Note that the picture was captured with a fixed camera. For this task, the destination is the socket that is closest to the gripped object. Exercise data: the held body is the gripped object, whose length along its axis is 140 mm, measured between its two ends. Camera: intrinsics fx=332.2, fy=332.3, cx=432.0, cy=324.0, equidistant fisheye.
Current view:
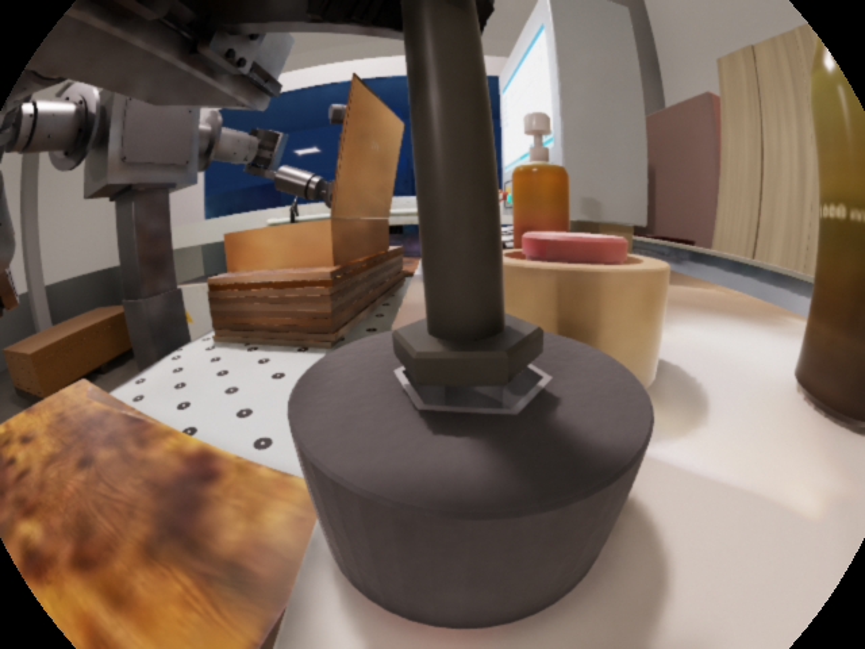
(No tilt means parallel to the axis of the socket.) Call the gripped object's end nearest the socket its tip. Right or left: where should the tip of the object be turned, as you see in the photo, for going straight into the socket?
left

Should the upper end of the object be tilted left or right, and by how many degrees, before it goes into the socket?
Right, 3 degrees

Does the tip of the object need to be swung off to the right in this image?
No.

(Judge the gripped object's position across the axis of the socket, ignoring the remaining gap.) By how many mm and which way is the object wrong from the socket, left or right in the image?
1.2 mm left

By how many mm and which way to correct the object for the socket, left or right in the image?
1.2 mm right

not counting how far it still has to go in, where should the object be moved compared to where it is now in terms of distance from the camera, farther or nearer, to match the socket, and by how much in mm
farther, 4.8 mm

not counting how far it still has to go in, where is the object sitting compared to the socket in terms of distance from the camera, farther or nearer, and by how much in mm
nearer, 4.8 mm
